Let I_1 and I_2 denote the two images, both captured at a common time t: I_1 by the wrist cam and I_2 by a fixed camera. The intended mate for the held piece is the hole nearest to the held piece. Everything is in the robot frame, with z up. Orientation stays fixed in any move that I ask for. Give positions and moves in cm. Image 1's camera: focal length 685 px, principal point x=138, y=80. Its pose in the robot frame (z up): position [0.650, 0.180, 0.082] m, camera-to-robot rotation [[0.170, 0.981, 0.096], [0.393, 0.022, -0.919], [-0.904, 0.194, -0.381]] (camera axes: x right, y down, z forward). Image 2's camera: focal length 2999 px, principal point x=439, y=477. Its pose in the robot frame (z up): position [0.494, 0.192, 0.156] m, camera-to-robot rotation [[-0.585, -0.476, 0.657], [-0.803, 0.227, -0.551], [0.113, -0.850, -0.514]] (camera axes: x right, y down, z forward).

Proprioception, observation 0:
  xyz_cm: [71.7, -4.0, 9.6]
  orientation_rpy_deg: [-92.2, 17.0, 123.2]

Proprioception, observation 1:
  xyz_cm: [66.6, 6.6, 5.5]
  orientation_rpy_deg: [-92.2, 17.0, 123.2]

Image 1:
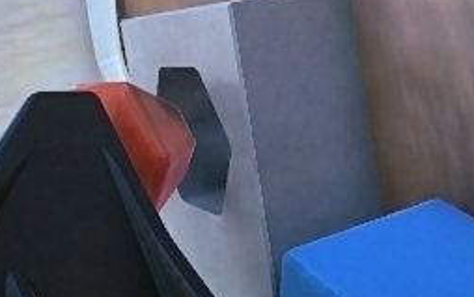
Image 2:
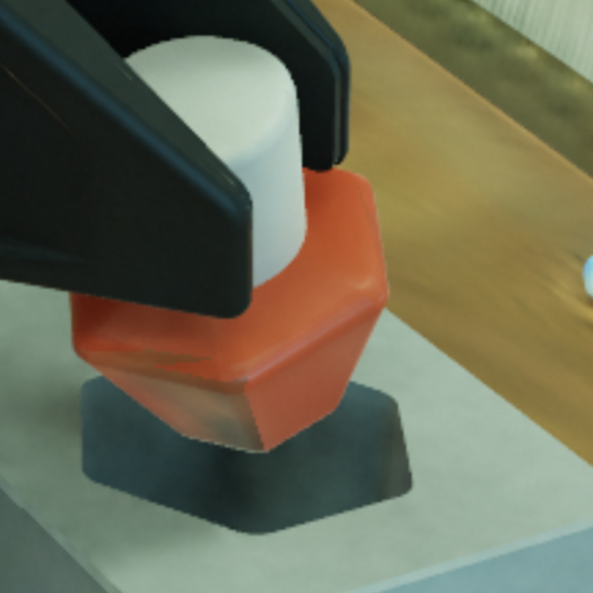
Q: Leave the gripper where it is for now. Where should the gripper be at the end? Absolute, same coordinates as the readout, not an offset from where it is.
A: [66.6, 6.6, 5.5]

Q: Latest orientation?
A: [-92.2, 17.0, 123.2]

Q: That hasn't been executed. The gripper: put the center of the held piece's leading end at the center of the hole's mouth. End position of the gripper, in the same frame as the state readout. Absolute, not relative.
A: [66.7, 6.6, 5.0]

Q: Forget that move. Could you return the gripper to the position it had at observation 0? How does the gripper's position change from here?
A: [5.1, -10.6, 4.1]
